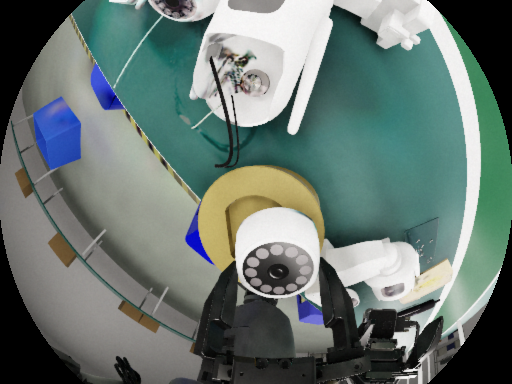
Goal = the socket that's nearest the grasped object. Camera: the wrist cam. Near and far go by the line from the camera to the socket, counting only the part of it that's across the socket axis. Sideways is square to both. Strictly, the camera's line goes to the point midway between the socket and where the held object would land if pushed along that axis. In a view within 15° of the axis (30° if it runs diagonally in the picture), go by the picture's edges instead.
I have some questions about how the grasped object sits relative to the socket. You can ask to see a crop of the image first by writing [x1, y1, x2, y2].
[200, 150, 380, 330]
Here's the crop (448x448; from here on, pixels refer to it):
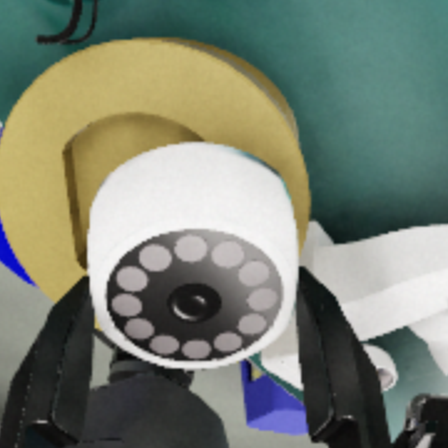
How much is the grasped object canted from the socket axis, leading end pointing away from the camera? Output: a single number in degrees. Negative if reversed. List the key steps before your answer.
Leading end at [194, 251]
20 mm back along its center line: [194, 285]
If it were straight, that would be at [184, 279]
The difference has a component of 2.0 px farther from the camera
At about 2.71 px/mm, that's 2.0 / 2.71 = 0.7 mm
Its back end leans asin(0.7 / 20) = 2° that way, so its leading end points closer to the camera
=> -2
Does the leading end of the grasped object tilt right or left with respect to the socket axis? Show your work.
Leading end at [194, 251]
20 mm back along its center line: [194, 285]
If it were straight, that would be at [184, 279]
The difference has a component of 11.7 px right
At about 3.16 px/mm, that's 11.7 / 3.16 = 3.7 mm
Its back end leans asin(3.7 / 20) = 11° that way, so its leading end points left
=> Left
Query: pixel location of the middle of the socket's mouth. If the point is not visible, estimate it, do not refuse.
[138, 210]
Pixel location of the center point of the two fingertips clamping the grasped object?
[193, 276]
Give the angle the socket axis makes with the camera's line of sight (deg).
27°
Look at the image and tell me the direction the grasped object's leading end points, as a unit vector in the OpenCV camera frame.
[0.11, -0.25, 0.96]
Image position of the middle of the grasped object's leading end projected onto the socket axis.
[118, 237]
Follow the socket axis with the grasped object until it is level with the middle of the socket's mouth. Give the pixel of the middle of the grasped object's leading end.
[203, 221]
